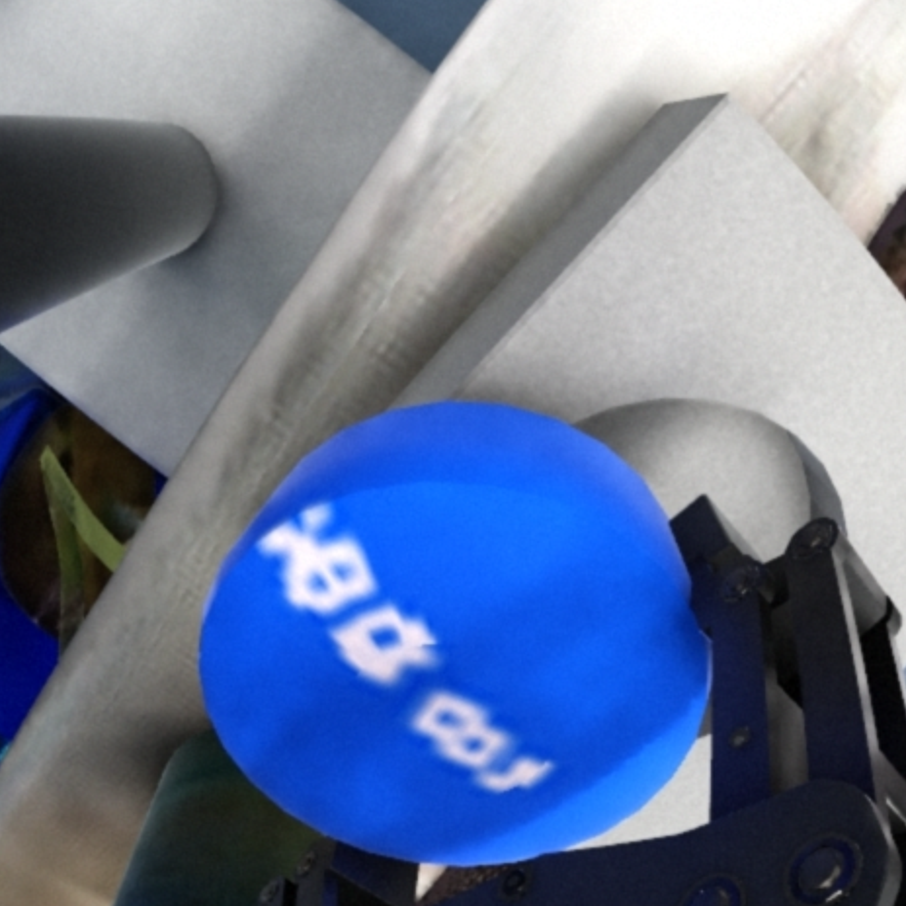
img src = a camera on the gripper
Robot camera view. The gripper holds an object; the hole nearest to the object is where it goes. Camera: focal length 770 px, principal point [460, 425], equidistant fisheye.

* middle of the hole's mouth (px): [655, 601]
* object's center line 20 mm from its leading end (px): [455, 686]
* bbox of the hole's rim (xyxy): [442, 398, 847, 754]
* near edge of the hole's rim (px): [620, 404]
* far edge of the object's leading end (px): [511, 761]
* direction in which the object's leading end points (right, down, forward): [0.06, -0.35, 0.93]
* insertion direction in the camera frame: [-0.02, -0.35, 0.94]
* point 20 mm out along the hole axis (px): [683, 668]
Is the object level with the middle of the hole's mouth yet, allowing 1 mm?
no
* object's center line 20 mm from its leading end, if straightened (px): [465, 686]
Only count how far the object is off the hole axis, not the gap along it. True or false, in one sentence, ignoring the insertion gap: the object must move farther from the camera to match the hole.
True, it must move farther from the camera.
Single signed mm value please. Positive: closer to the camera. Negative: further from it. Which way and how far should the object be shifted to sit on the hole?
-13
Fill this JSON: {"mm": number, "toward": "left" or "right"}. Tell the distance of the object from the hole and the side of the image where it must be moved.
{"mm": 33, "toward": "right"}
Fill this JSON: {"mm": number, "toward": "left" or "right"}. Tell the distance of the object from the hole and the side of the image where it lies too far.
{"mm": 33, "toward": "left"}
